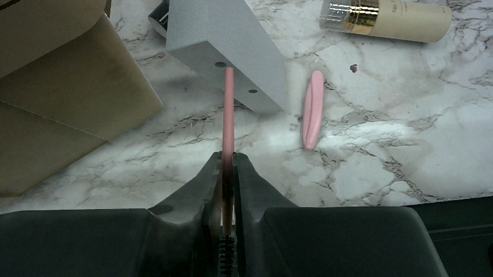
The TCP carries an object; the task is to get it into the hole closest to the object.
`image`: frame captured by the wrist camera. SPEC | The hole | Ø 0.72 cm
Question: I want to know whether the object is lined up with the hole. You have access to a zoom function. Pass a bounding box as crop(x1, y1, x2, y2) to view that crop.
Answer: crop(190, 50, 290, 150)
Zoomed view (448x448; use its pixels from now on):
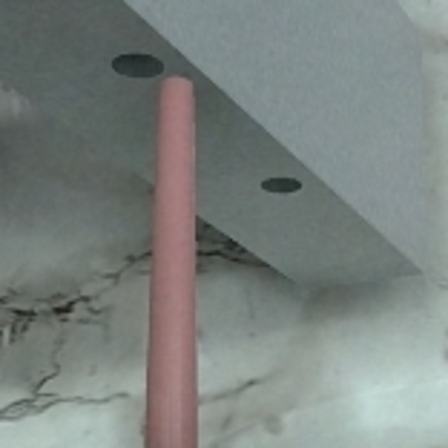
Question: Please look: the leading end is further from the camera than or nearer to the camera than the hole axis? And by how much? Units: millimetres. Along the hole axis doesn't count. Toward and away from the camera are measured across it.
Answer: nearer, 2.1 mm
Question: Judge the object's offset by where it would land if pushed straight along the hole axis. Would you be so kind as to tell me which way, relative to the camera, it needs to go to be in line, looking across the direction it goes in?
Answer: Away from the camera
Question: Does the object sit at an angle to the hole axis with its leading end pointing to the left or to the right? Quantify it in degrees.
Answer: left, 0.8°
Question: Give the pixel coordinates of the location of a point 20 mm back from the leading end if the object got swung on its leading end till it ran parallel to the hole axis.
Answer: (171, 222)
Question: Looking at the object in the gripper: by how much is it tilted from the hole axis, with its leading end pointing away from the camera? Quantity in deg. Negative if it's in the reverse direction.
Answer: 0.8
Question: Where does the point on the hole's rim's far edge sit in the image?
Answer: (137, 78)
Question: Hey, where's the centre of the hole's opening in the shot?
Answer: (137, 66)
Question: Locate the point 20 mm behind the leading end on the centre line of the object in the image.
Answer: (173, 221)
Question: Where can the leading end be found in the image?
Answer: (175, 81)
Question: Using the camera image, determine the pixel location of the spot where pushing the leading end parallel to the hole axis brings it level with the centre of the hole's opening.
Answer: (176, 61)
